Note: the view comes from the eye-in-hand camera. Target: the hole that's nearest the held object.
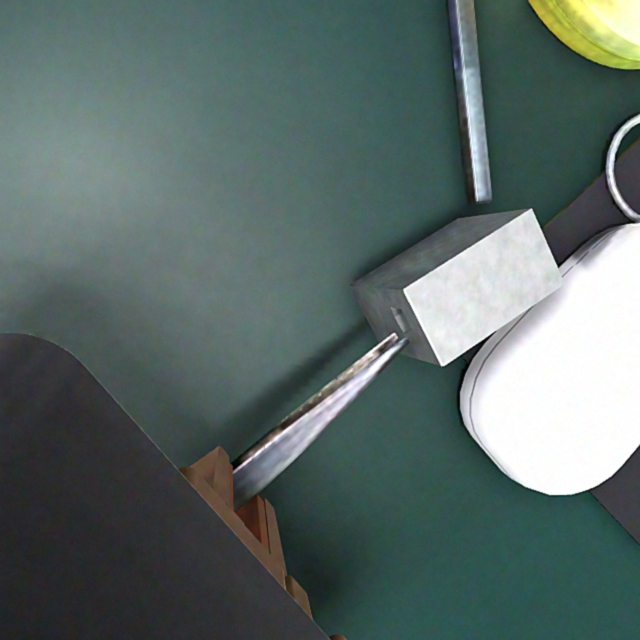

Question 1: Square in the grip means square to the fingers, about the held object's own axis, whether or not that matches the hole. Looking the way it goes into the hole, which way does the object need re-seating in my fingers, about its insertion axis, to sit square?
Counterclockwise
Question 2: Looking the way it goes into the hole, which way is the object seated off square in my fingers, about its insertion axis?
Clockwise
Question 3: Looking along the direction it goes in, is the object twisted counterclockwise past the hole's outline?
No.
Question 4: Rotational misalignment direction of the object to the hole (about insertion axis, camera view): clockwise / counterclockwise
clockwise
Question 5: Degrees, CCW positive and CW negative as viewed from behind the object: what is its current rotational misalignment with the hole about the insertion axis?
-11.5°
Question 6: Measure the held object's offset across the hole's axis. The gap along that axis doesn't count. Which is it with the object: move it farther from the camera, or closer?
Move it closer to the camera, 2.7 mm.
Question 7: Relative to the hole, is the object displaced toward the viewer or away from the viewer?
Away from the viewer
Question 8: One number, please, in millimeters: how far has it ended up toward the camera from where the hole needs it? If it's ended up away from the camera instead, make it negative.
-2.7 mm
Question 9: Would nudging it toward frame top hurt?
No
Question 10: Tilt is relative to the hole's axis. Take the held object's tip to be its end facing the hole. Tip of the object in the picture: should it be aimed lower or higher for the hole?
lower
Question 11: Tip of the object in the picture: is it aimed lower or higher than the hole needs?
higher
